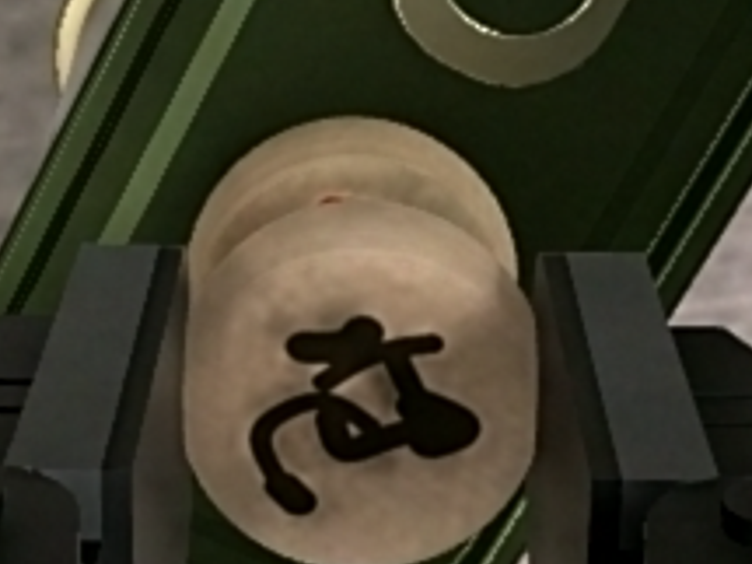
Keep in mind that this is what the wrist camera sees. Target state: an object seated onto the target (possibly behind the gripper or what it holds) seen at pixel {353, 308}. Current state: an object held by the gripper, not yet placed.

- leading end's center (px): [360, 352]
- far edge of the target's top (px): [360, 451]
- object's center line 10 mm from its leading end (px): [360, 420]
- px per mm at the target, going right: 13.6
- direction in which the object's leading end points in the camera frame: [0.00, -0.39, 0.92]
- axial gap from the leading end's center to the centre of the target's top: 12.3 mm
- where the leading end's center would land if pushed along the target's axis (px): [356, 282]
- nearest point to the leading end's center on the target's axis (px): [356, 380]
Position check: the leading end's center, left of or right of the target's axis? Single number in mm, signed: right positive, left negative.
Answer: +0.4
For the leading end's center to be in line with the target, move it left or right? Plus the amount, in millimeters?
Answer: left, 0.4 mm
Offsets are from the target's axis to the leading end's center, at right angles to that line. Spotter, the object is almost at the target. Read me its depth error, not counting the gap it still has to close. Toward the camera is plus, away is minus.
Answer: +2.1 mm
